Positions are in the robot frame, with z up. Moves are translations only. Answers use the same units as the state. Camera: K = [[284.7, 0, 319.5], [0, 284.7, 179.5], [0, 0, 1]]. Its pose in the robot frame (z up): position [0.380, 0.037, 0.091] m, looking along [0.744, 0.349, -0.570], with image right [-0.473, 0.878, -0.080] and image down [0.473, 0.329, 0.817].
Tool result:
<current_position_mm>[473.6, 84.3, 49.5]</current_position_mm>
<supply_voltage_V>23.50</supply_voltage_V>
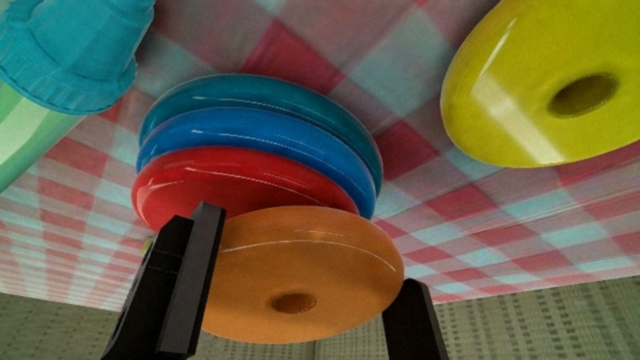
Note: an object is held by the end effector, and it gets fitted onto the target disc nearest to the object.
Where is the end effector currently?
[473.6, 84.3, 49.5]
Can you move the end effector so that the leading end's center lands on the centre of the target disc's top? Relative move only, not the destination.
[8.3, -19.7, -14.0]
